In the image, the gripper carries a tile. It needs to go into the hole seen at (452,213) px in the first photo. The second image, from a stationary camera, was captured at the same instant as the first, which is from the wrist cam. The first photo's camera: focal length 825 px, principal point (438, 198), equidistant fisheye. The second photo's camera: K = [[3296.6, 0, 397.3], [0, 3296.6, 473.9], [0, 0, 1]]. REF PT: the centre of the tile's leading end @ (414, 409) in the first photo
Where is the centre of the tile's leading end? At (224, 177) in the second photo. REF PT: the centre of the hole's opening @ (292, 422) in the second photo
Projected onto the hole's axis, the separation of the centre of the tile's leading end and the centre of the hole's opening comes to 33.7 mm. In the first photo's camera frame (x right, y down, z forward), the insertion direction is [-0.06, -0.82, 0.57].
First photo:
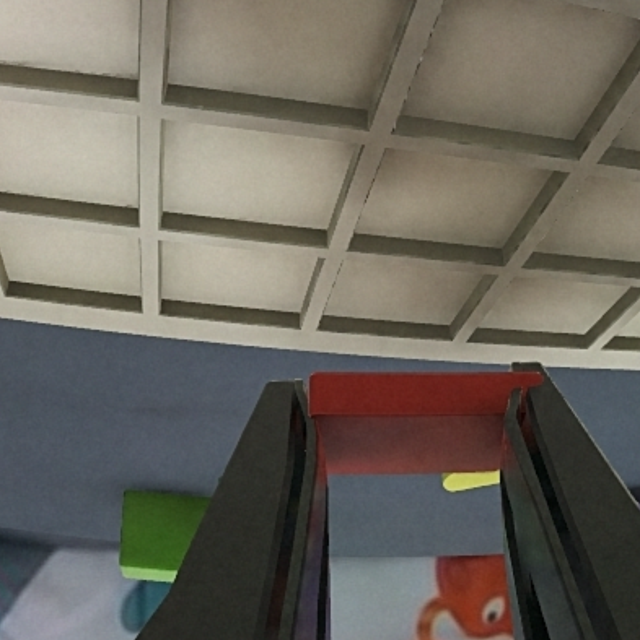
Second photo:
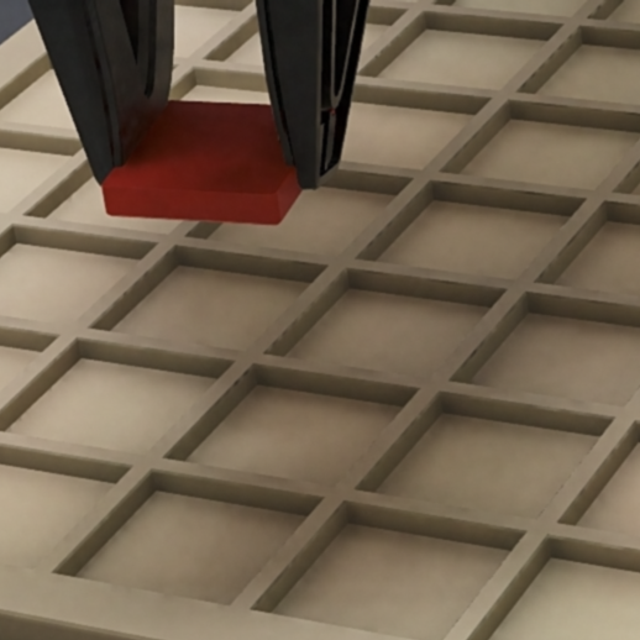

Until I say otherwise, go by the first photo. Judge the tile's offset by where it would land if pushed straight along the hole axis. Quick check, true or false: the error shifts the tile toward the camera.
True
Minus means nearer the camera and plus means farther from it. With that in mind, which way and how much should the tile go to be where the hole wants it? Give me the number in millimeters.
+9 mm
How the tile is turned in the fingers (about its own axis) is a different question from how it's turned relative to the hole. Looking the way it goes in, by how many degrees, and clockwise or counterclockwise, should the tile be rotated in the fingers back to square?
It should be rotated 7° counterclockwise back to square.
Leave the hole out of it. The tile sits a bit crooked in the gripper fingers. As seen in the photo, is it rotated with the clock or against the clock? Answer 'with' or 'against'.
with
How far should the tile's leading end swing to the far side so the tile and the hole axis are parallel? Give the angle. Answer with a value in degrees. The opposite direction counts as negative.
2
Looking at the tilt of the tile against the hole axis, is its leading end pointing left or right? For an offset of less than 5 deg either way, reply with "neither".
neither
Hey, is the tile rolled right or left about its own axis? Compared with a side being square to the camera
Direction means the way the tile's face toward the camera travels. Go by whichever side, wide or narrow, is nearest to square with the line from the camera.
Right
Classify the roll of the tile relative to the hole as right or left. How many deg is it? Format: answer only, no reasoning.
8 deg left
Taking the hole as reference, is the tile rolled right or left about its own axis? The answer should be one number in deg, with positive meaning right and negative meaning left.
-8
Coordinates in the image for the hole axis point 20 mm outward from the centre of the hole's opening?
(462, 335)
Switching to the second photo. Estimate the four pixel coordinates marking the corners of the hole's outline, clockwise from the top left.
(254, 363), (419, 388), (333, 485), (163, 457)
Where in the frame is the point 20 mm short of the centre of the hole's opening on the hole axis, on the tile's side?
(273, 296)
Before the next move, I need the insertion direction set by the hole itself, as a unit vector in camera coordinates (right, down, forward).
[0.11, 0.85, 0.52]
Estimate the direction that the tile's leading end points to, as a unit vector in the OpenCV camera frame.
[0.11, 0.83, 0.54]
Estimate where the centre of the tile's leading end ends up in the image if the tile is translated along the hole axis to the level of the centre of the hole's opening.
(256, 390)
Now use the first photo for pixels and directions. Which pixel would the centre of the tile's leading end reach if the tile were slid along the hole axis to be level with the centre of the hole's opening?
(403, 180)
